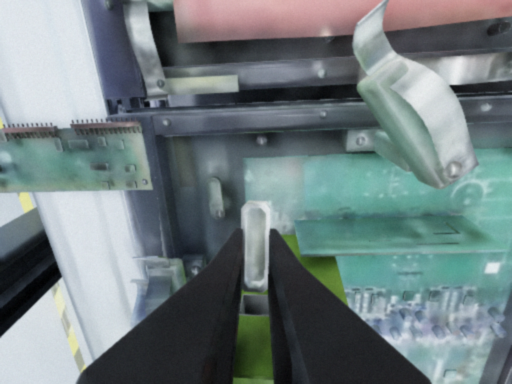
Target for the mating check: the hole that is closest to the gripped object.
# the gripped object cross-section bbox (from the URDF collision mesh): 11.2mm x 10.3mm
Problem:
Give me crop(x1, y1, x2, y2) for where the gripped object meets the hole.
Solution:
crop(180, 150, 380, 350)
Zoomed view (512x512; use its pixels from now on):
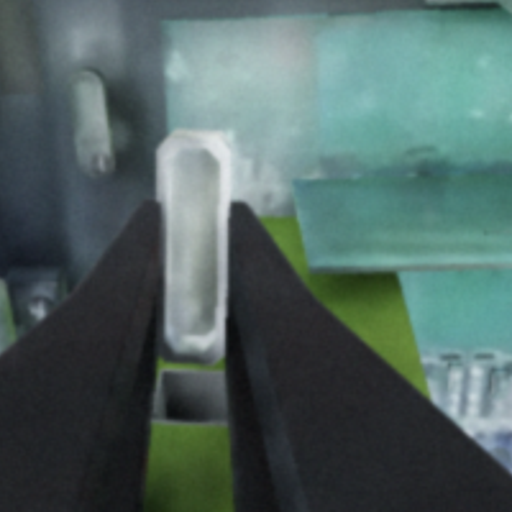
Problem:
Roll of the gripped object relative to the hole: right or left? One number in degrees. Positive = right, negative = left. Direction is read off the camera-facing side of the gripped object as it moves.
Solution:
1.1
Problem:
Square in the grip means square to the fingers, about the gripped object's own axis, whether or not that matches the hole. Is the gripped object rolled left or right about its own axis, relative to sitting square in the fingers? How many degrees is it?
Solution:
left, 5.1 degrees
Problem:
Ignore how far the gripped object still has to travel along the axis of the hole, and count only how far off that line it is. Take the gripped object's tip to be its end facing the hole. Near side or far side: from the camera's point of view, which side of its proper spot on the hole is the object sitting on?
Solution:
Near side
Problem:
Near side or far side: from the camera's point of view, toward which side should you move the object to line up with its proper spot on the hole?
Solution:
Far side
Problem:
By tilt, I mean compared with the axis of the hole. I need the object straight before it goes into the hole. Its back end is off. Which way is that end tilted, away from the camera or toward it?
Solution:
Away from the camera.
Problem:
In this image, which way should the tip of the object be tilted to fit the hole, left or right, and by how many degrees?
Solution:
Right, 4.4 degrees
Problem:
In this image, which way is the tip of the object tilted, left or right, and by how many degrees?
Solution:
Left, 4.4 degrees
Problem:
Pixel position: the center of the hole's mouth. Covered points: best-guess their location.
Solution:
[194, 396]
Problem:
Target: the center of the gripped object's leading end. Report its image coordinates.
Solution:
[192, 349]
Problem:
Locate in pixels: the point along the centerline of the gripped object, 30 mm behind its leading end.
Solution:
[195, 168]
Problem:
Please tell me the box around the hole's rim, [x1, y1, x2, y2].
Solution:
[153, 371, 232, 423]
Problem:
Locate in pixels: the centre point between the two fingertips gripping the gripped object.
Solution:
[193, 229]
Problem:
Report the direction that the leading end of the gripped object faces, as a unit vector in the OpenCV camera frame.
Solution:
[-0.02, 0.99, 0.11]
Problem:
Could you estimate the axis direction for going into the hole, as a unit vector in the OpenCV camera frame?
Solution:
[0.05, 0.93, 0.37]
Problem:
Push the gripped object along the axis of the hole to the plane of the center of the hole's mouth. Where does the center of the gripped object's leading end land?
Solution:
[195, 407]
